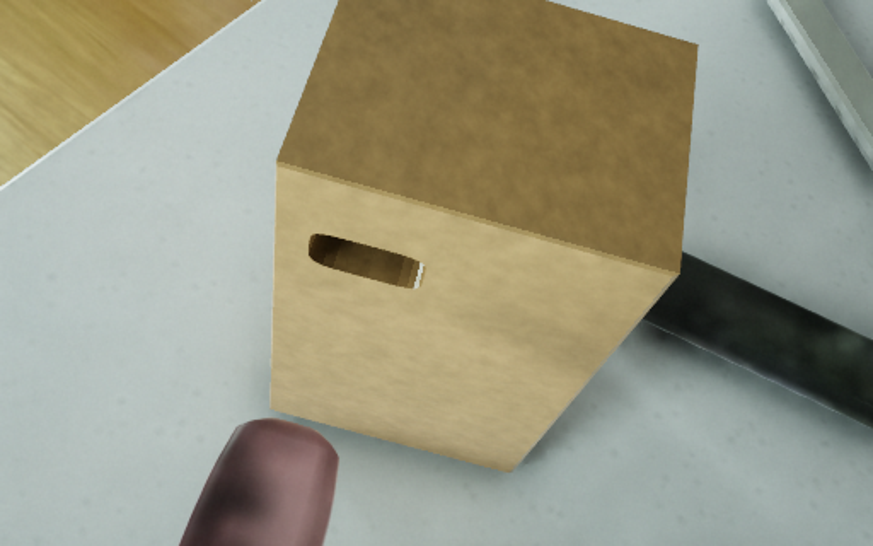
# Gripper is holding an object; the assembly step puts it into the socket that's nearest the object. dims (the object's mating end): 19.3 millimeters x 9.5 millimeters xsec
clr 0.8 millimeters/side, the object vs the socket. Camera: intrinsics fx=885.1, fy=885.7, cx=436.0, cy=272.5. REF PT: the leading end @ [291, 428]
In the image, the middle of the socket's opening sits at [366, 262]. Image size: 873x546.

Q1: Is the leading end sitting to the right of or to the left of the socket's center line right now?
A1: Left
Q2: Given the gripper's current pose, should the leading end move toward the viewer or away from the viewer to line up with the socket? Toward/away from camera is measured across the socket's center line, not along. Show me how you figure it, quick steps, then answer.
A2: Leading end at [291, 428], socket at [366, 262]
Gap along the axis ≈ 34.2 mm
Pushed straight in, it lands at [350, 241]
Its miss has a component of 15.2 px toward the viewer
Scale that way ≈ 2.98 px/mm
Offset = 15.2 / 2.98 = 5.1 mm
Final answer: Away
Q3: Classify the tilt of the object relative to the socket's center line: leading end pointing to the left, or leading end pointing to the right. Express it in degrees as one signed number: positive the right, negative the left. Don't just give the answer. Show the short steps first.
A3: Leading end at [291, 428]
10 mm back along its center line: [271, 492]
If it were straight, that would be at [271, 493]
The difference has a component of 0.3 px to the left
At about 7.02 px/mm, that's 0.3 / 7.02 = 0.0 mm
Its back end leans asin(0.0 / 10) = 0° that way
Final answer: 0
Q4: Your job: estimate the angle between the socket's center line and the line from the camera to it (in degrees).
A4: 60
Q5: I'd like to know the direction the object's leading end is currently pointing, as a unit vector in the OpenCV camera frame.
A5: [0.21, -0.83, 0.52]
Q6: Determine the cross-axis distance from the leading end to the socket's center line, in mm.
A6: 6.2
